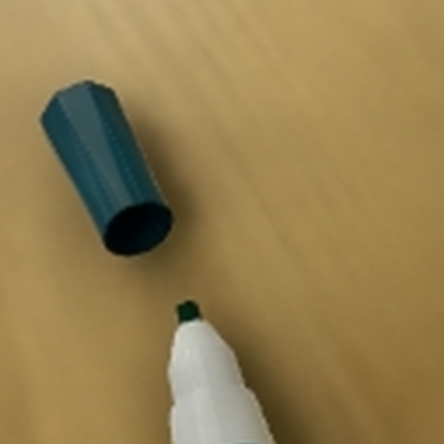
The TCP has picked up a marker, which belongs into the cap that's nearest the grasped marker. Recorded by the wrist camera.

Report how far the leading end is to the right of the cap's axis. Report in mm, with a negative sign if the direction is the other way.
+2.0

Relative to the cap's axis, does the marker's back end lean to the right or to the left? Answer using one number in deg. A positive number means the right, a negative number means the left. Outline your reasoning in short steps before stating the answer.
Leading end at [187, 301]
30 mm back along its center line: [221, 437]
If it were straight, that would be at [253, 428]
The difference has a component of 32.2 px to the left
At about 5.91 px/mm, that's 32.2 / 5.91 = 5.4 mm
Its back end leans asin(5.4 / 30) = 10° that way, so its leading end points to the right
So: -10

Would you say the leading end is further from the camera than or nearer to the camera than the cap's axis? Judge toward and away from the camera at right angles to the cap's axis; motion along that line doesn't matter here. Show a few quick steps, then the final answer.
Leading end at [187, 301], cap at [138, 229]
Gap along the axis ≈ 18.2 mm
Pushed straight in, it lands at [151, 233]
Its miss has a component of 9.9 px further from the camera
Scale that way ≈ 3.42 px/mm
Offset = 9.9 / 3.42 = 2.9 mm
So: Further

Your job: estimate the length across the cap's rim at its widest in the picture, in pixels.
68 px

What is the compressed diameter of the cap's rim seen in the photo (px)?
45 px

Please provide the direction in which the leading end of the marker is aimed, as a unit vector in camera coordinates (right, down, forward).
[-0.19, -0.81, 0.55]
